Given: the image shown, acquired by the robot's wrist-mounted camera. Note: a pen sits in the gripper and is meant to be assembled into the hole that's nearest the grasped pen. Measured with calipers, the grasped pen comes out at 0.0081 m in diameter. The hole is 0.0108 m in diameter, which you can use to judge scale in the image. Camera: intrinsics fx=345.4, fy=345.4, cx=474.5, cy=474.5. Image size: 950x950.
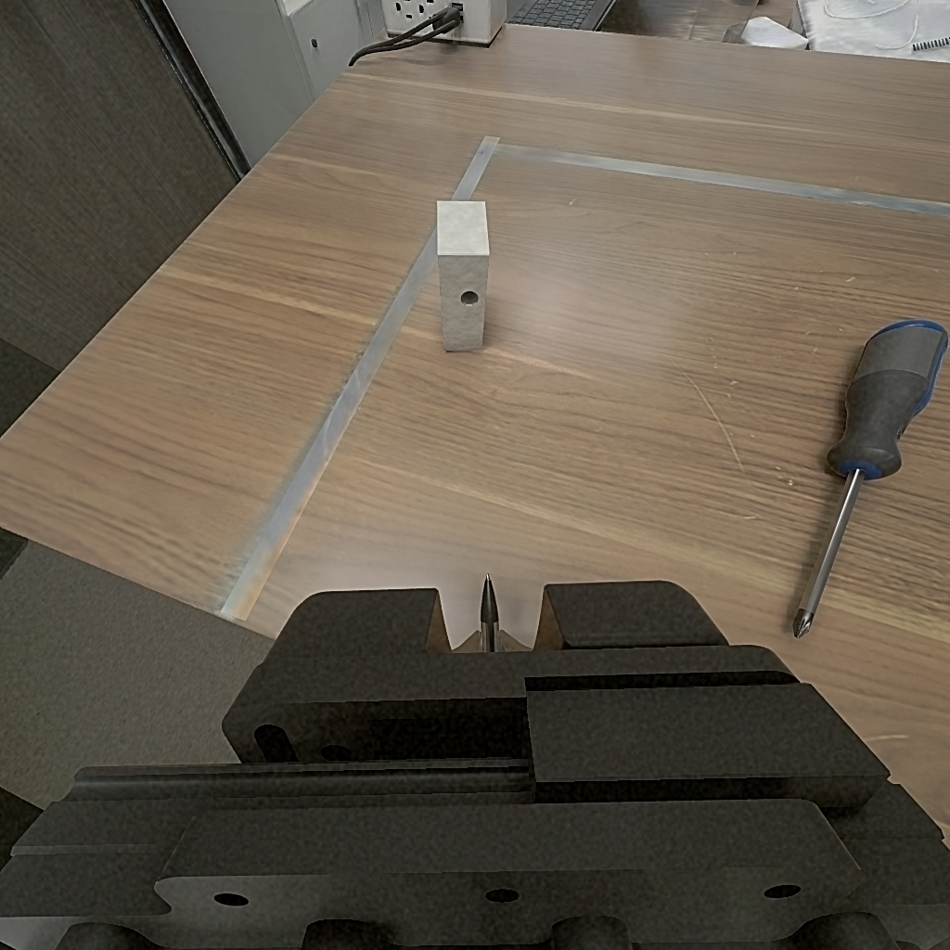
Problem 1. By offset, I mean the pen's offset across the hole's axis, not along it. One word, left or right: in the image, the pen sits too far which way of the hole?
right
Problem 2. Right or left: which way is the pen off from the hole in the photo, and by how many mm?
Right, 1.9 mm
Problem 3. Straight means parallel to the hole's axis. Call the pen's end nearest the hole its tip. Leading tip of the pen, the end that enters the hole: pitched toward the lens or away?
Toward the lens
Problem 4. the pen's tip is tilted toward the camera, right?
yes
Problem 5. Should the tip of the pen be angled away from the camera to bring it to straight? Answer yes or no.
yes
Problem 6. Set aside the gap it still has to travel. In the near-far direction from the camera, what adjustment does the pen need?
Move it nearer the camera.
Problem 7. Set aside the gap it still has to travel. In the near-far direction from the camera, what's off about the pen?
It's too far from the camera.
